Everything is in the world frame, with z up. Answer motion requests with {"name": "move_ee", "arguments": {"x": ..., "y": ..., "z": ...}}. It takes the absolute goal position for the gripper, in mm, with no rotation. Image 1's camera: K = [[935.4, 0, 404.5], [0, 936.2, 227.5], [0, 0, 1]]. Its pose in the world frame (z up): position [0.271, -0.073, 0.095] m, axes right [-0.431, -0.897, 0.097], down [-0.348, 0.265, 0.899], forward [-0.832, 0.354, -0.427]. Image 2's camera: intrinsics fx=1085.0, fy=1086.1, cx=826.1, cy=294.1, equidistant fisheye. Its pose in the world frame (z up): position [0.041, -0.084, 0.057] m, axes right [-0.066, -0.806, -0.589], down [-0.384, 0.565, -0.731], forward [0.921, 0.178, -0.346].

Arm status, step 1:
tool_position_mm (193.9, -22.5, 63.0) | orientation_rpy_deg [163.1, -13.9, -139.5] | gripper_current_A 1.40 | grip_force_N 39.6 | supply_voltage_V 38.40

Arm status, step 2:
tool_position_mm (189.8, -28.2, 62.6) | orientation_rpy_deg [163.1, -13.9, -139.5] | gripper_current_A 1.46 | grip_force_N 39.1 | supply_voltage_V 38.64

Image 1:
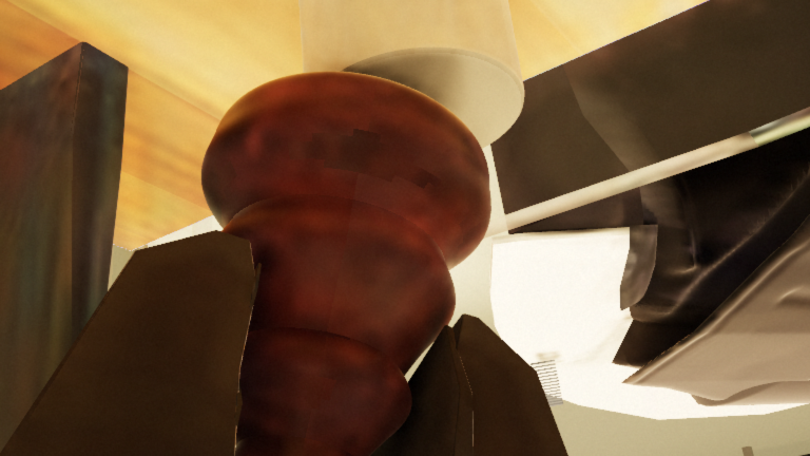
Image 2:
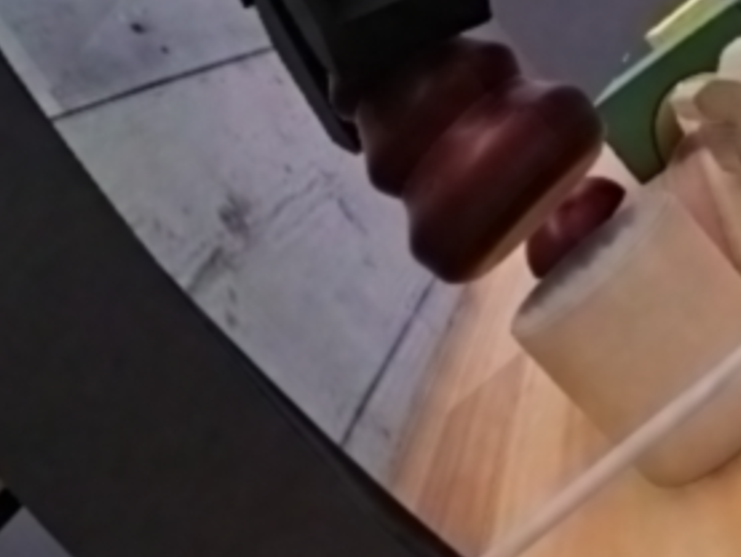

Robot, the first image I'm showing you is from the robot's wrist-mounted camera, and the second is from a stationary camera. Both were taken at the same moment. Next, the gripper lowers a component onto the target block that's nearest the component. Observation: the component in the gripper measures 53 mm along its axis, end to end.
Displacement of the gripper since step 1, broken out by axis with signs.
(-4.1, -5.7, -0.4)
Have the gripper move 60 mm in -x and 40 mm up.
{"name": "move_ee", "arguments": {"x": 129.8, "y": -28.2, "z": 102.6}}
